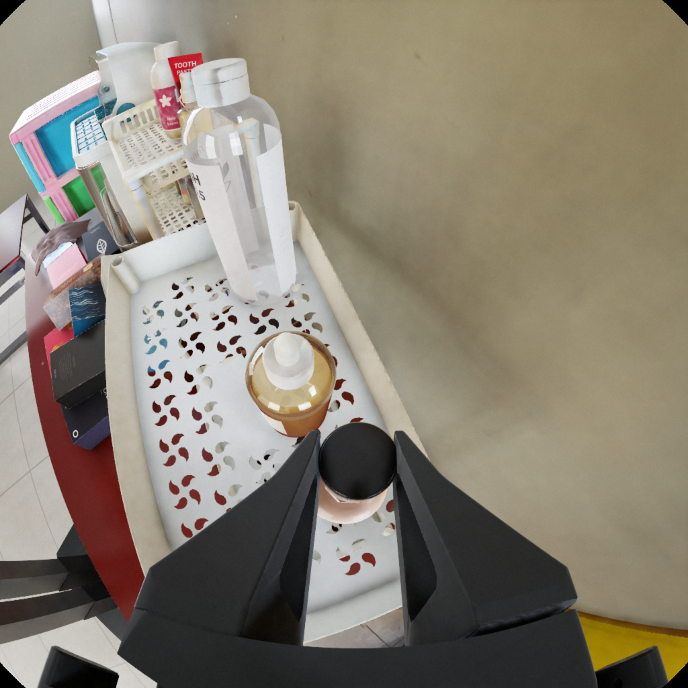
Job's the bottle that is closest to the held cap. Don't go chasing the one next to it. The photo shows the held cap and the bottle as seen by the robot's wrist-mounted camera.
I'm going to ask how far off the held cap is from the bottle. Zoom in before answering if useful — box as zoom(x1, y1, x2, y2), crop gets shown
zoom(310, 390, 440, 520)
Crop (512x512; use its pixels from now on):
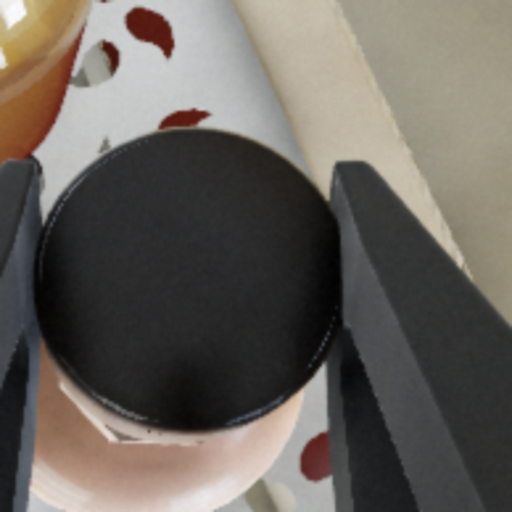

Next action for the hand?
Swing the held cap's back end 5.7° right, pivoting on its leading end. Move the held cap 3 mm down in the image. Then slide it straight on.
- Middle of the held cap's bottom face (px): (177, 309)
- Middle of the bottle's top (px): (164, 344)
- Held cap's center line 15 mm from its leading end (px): (179, 287)
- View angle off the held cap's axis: 7.5°
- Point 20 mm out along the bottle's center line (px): (187, 328)
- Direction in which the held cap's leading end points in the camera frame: [0.02, 0.49, 0.87]

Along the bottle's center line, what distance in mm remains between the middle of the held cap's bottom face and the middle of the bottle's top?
Hard to tell when looking along the axis: about 5 to 19 mm. A side view would settle it.
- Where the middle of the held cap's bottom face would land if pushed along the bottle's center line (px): (170, 316)
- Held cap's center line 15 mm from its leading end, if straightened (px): (196, 292)
